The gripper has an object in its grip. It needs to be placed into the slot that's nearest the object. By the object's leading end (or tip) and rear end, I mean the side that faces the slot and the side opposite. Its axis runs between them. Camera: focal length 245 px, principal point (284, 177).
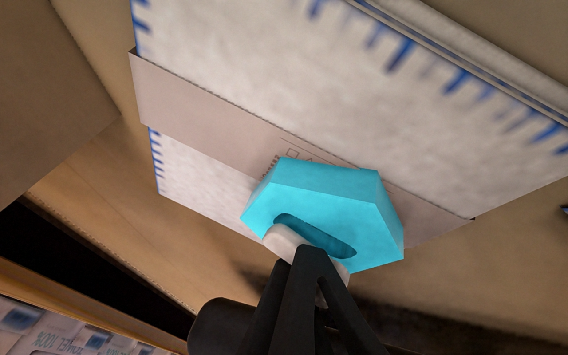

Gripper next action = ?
Swing the object's rear end 6 degrees to the right and 6 degrees away from the viewer, pivoting on its leading end. Move the object 1.4 mm to the right and 0.9 mm away from the viewer. Then guide it straight in.
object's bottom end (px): (308, 251)
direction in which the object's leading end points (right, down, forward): [0.39, -0.63, 0.68]
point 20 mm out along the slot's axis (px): (306, 274)
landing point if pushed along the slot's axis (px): (312, 236)
